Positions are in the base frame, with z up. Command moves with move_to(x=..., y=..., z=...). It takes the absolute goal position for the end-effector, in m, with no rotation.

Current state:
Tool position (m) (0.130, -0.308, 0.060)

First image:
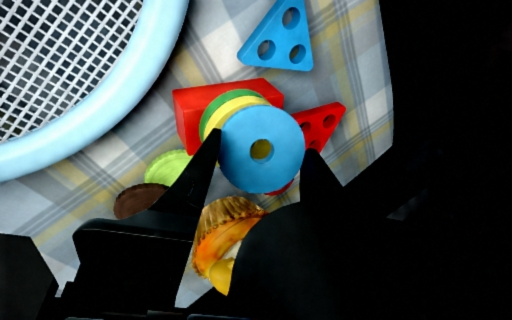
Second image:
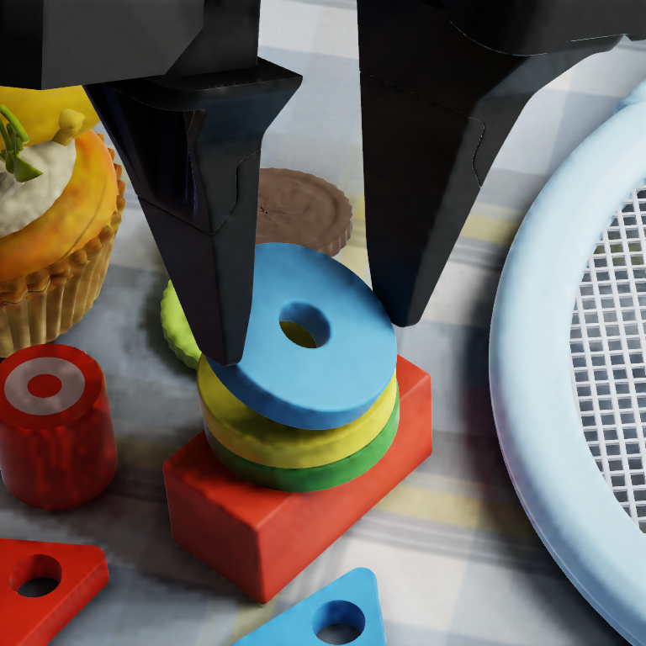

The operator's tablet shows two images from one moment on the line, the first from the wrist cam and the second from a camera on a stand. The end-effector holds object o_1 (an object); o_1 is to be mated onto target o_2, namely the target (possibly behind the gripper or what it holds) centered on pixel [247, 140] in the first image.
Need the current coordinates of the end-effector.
(0.130, -0.308, 0.060)
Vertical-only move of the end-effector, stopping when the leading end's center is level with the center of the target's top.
move_to(x=0.130, y=-0.308, z=0.050)
